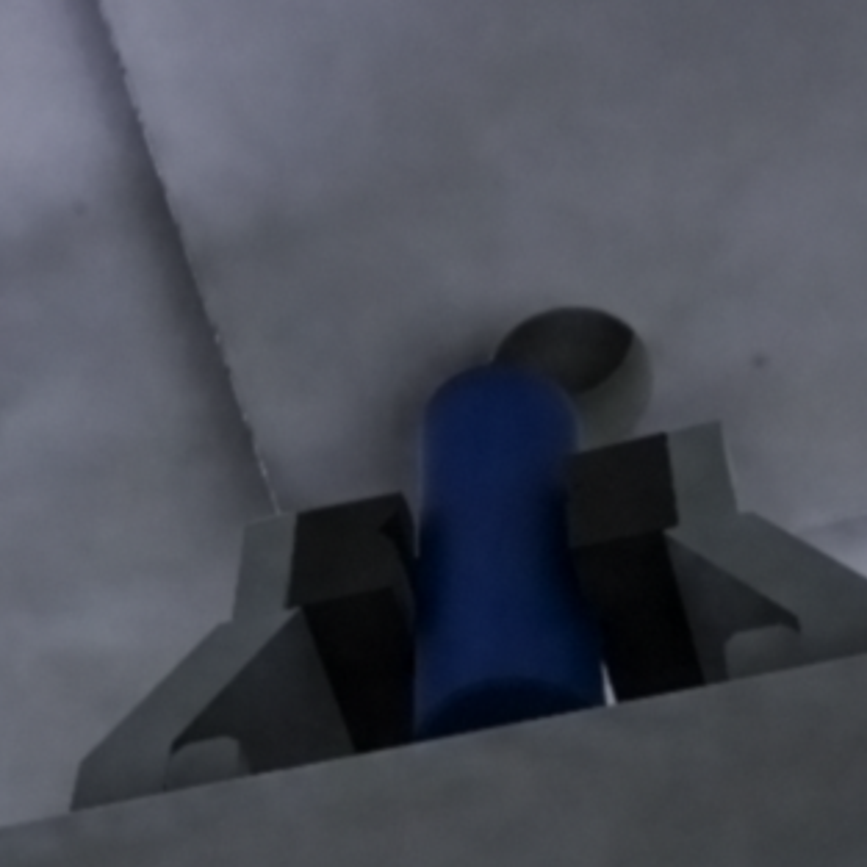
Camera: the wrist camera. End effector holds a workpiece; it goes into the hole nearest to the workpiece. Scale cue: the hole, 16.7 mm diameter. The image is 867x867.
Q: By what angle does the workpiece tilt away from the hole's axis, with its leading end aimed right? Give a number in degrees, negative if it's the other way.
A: 5
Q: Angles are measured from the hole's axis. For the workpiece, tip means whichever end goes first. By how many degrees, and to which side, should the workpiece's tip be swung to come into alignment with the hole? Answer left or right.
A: 5 degrees, left
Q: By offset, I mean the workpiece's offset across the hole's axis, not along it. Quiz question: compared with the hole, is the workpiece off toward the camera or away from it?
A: Away from it
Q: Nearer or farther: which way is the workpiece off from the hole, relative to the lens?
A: Farther
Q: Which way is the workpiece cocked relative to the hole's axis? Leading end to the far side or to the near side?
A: Near side
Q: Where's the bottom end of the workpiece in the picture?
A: [499, 429]
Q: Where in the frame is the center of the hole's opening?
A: [569, 383]
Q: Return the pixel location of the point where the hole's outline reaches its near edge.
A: [554, 309]
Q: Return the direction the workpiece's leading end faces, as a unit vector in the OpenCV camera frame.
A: [0.05, -0.48, 0.87]
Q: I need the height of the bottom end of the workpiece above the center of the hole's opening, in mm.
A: 4.8 mm
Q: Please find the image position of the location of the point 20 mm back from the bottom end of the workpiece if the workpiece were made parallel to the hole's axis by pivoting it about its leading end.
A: [518, 529]
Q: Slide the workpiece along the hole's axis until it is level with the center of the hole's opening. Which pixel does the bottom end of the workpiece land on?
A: [495, 407]
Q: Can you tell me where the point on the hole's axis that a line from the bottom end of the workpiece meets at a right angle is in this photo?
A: [575, 404]
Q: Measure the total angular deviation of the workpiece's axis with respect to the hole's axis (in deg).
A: 7 degrees
